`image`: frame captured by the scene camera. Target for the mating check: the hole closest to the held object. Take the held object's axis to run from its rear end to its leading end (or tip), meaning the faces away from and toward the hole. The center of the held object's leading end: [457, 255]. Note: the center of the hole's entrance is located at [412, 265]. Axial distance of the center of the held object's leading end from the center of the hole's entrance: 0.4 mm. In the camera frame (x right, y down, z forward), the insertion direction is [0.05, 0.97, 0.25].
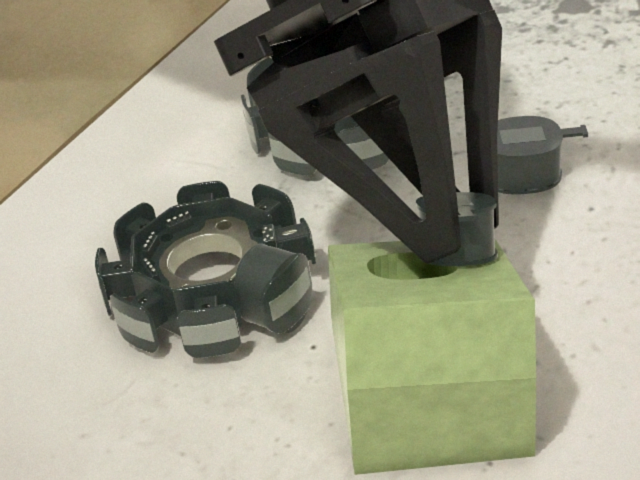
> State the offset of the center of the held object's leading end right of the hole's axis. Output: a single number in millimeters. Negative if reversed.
16.5

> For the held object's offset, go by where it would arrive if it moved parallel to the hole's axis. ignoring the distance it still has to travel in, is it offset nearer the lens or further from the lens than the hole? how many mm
further from the lens, 10.0 mm

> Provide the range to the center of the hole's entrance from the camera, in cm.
59.4 cm

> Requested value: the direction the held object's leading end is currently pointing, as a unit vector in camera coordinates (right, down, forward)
[0.05, 0.97, 0.22]

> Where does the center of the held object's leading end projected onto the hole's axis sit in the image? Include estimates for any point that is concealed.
[412, 264]

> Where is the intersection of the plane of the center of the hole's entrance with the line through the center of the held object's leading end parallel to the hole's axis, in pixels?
[457, 256]

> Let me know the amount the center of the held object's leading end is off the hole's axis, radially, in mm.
19.3 mm

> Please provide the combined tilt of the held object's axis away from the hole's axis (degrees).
2 degrees
